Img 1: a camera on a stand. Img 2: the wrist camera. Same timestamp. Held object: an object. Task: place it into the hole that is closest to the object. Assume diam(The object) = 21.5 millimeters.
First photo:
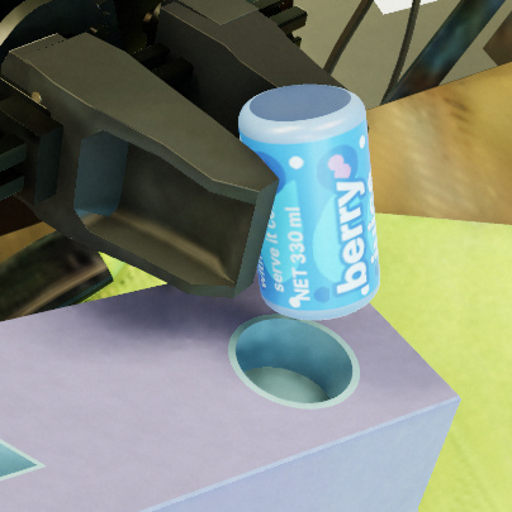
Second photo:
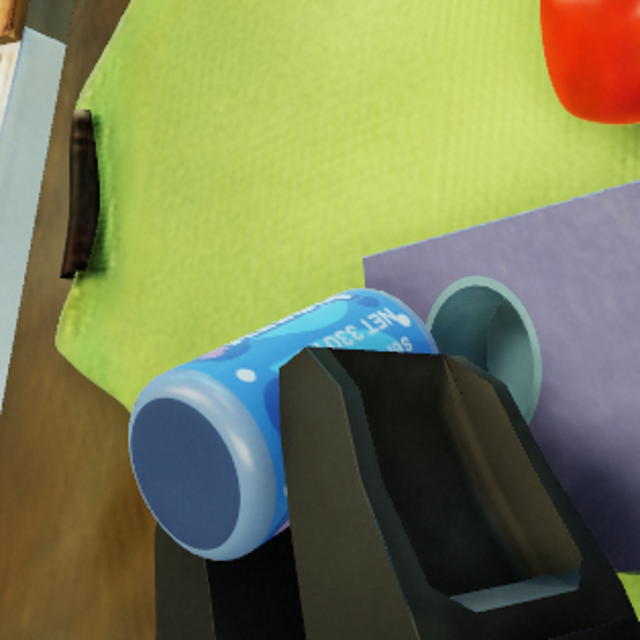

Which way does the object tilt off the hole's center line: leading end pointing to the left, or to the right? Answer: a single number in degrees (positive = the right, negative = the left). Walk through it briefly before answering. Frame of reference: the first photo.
Leading end at [321, 296]
30 mm back along its center line: [303, 140]
If it were straight, that would be at [362, 155]
The difference has a component of 61.0 px to the left
At about 6.01 px/mm, that's 61.0 / 6.01 = 10.1 mm
Its tail end leans asin(10.1 / 30) = 20° that way, so its leading end points to the right
Answer: 20

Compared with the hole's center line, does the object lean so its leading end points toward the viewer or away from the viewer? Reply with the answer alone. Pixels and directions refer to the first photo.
Toward
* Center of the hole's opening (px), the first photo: [294, 359]
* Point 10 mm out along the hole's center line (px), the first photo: [306, 317]
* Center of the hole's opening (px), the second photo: [477, 362]
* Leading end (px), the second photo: [387, 359]
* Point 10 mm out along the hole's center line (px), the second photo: [425, 367]
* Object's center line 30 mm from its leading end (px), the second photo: [231, 448]
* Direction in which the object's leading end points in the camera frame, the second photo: [0.59, -0.18, 0.79]
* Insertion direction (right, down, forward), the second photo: [0.78, 0.07, 0.62]
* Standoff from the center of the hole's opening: 16.0 mm
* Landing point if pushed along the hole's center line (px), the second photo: [473, 352]
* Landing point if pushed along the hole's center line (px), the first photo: [301, 363]

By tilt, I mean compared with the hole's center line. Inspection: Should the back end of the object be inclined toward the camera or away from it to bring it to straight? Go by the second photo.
The back end should be inclined 12° away from the camera.

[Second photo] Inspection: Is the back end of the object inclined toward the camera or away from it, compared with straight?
The back end is inclined 12° toward the camera.
